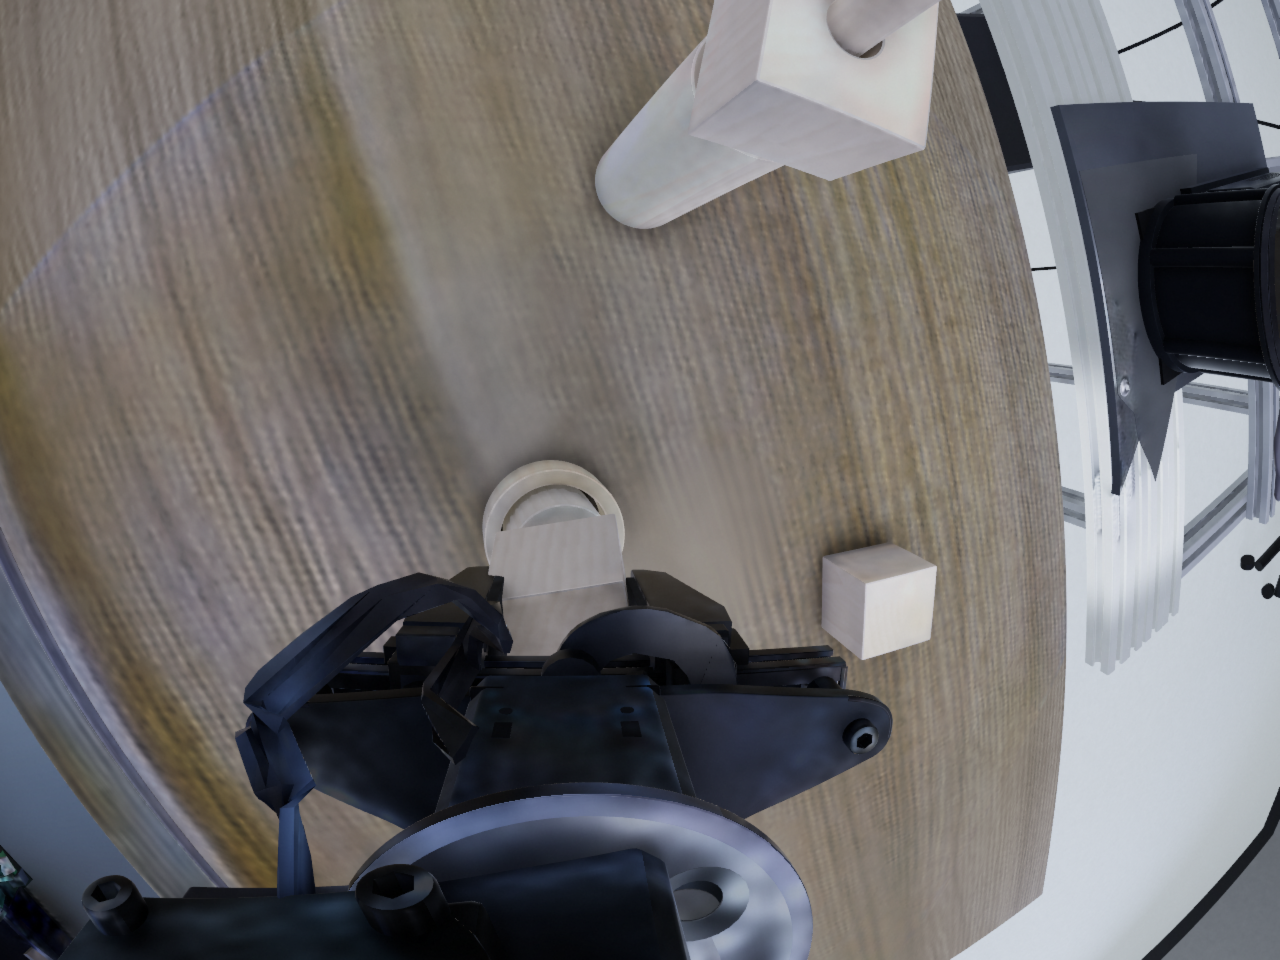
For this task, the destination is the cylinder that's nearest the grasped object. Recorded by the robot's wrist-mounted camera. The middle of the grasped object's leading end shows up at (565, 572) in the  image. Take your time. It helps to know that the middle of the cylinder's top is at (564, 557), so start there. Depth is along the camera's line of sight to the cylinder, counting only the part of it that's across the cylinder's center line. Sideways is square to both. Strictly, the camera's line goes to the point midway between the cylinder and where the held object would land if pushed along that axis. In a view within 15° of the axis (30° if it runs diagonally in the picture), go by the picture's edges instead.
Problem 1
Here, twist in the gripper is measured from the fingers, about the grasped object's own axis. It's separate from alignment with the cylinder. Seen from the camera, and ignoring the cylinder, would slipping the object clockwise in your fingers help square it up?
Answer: Yes
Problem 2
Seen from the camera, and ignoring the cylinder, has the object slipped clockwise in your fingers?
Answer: No
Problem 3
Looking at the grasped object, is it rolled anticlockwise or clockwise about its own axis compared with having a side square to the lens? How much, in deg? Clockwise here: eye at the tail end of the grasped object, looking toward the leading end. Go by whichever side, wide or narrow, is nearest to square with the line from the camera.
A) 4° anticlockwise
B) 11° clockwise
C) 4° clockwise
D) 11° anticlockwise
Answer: D
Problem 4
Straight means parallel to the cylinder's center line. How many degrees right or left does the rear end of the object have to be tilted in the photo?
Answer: 13° right.
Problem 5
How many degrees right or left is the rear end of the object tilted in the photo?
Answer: 13° left.
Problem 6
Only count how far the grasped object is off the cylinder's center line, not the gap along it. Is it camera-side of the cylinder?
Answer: Yes.
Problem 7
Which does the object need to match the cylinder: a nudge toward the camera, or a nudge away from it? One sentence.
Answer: It needs a nudge away from the camera.
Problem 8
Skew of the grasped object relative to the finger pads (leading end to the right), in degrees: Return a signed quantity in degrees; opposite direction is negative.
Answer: 0
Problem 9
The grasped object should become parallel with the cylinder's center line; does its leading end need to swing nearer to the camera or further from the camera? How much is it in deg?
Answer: 8° further
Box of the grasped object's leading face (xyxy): [495, 512, 631, 627]
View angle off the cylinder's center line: 21°
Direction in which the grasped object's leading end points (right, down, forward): [-0.10, -0.42, 0.90]
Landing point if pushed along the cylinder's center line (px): (558, 556)
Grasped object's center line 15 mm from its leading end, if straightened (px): (575, 595)
